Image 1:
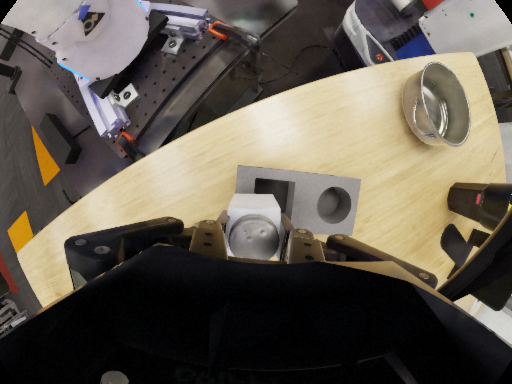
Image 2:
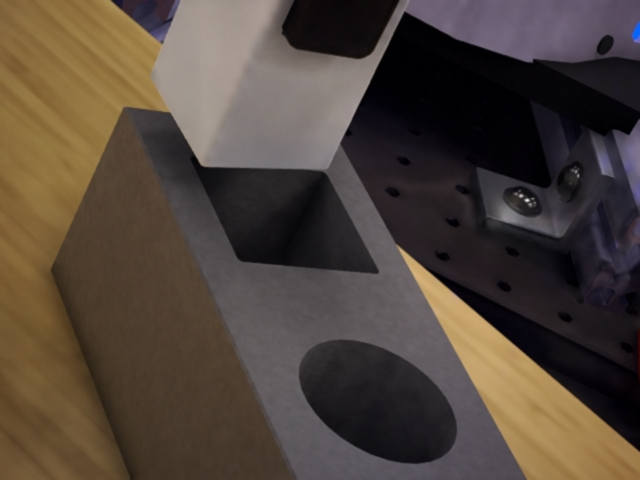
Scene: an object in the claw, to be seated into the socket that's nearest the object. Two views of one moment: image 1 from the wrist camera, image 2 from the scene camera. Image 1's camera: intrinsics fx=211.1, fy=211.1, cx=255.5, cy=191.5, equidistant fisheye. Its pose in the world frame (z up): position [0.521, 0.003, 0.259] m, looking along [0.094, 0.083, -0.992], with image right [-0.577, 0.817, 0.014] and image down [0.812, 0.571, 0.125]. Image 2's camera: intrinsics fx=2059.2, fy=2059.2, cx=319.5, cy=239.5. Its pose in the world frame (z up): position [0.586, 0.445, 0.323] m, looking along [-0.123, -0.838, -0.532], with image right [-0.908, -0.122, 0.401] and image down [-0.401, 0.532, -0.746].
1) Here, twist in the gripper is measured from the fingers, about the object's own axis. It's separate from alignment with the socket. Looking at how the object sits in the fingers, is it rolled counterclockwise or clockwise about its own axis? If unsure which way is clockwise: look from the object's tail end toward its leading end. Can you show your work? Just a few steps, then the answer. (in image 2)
Across its leading end, its midline runs from [173, 121] to [299, 125]
Square in the fingers, that would run from [171, 116] to [302, 130]
So it's rolled about 6° counterclockwise
Answer: Counterclockwise

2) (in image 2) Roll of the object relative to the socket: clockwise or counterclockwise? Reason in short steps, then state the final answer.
Across its leading end, its midline runs from [173, 121] to [299, 125]
Matched to the socket, that would run from [171, 117] to [301, 129]
So it's rolled about 5° counterclockwise
Answer: Counterclockwise

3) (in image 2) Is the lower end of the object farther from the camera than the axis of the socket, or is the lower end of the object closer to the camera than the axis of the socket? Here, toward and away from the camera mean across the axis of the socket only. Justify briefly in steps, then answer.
Leading end at [237, 123], socket at [284, 214]
Gap along the axis ≈ 11.7 mm
Pushed straight in, it lands at [219, 161]
Its miss has a component of 17.9 px farther from the camera
Scale that way ≈ 2.22 px/mm
Offset = 17.9 / 2.22 = 8.1 mm
Answer: Farther

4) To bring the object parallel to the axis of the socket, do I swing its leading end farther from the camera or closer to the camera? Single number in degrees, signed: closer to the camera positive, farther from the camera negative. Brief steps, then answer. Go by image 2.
Leading end at [237, 123]
30 mm back along its center line: [283, 21]
If it were straight, that would be at [287, 21]
The difference has a component of 1.6 px closer to the camera
At about 2.02 px/mm, that's 1.6 / 2.02 = 0.8 mm
Its tail end leans asin(0.8 / 30) = 2° that way, so its leading end points farther from the camera
Answer: 2

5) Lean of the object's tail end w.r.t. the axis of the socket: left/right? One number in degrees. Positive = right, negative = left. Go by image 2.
-2
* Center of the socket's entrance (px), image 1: [273, 200]
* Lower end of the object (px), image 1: [253, 213]
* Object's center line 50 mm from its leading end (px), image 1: [253, 232]
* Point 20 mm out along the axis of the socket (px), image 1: [275, 204]
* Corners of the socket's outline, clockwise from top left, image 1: [255, 177], [295, 181], [290, 221], [251, 218]
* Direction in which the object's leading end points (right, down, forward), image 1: [-0.01, -0.16, 0.99]
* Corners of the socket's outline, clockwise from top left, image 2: [188, 155], [325, 171], [380, 274], [238, 261]
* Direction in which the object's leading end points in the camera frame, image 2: [-0.37, 0.75, 0.56]
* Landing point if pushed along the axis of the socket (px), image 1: [253, 210]
